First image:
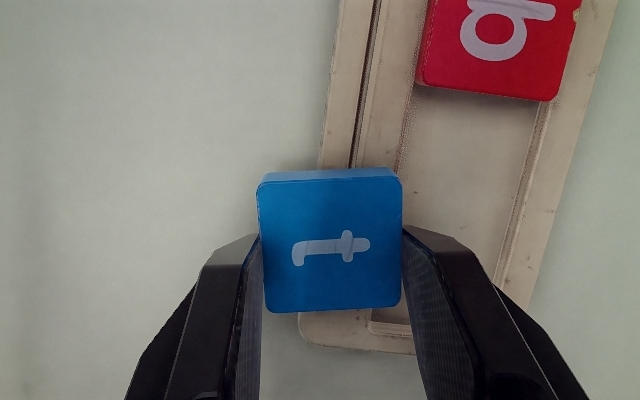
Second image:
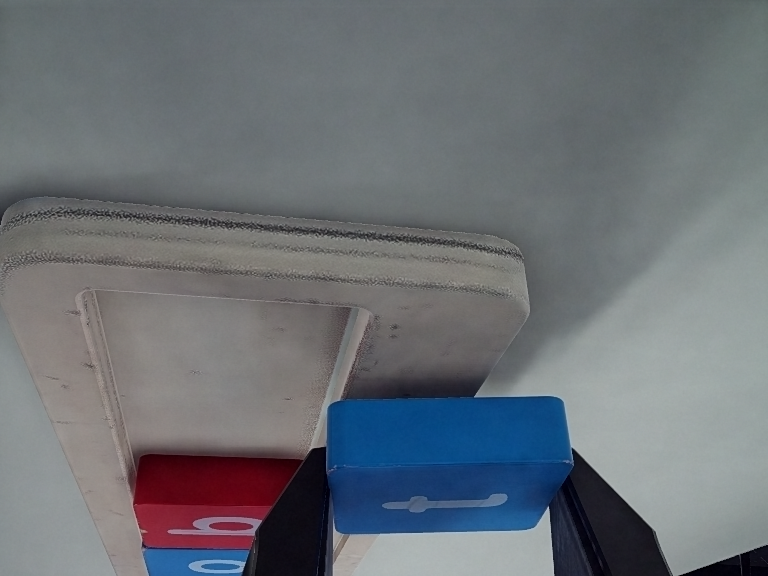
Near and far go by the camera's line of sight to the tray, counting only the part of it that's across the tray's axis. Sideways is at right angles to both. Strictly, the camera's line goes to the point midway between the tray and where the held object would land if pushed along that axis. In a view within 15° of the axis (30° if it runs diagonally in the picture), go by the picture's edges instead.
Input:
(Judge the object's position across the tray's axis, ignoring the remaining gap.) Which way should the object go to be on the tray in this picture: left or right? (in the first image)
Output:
right

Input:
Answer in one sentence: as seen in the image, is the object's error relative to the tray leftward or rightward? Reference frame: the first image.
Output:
Its error is leftward.

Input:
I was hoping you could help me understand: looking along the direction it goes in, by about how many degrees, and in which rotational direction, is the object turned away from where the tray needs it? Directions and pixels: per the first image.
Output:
10° counterclockwise

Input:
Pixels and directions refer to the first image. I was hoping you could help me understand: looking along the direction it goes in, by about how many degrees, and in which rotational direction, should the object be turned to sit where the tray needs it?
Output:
10° clockwise
